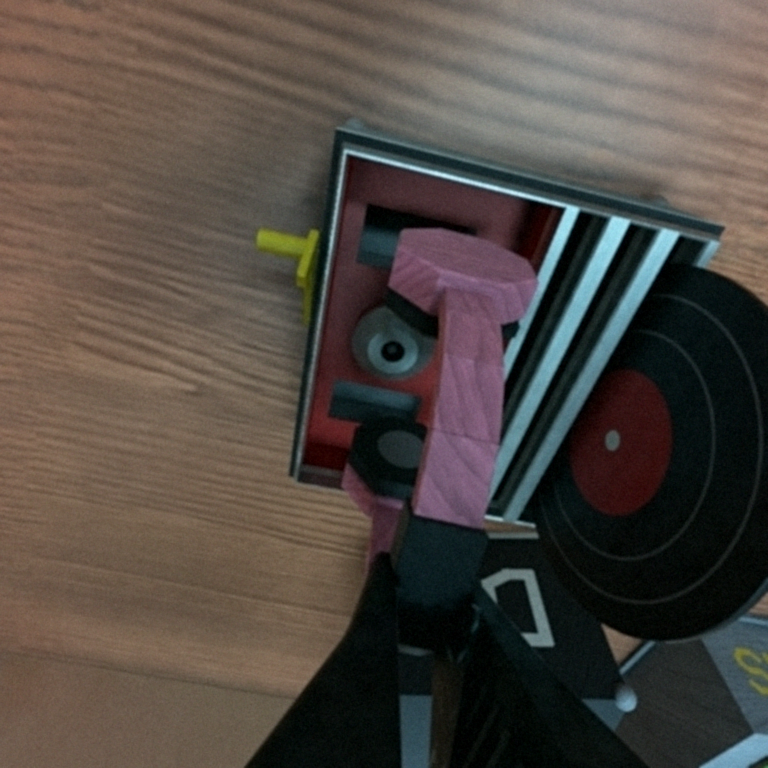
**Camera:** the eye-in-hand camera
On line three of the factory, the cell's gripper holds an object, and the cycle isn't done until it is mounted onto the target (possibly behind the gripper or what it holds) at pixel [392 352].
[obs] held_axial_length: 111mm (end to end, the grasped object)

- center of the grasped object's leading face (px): [423, 359]
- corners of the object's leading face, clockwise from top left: [435, 226], [492, 241], [415, 454], [374, 445]
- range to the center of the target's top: 19.2 cm
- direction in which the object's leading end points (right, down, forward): [0.09, -0.56, 0.82]
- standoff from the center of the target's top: 8 mm
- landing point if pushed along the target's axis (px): [423, 351]
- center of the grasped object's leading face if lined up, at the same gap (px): [392, 360]
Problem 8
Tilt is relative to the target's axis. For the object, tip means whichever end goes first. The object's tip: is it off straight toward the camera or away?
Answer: Toward, by 2°.
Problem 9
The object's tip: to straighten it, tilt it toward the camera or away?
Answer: Away, by 2°.
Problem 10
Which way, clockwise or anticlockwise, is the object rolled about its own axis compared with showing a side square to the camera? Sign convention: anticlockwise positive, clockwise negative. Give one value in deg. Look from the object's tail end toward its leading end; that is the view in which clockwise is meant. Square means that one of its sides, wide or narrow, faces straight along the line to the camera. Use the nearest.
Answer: -14
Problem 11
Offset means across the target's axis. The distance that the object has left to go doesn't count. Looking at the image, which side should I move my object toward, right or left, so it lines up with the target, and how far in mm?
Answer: Left, 13 mm
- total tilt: 4°
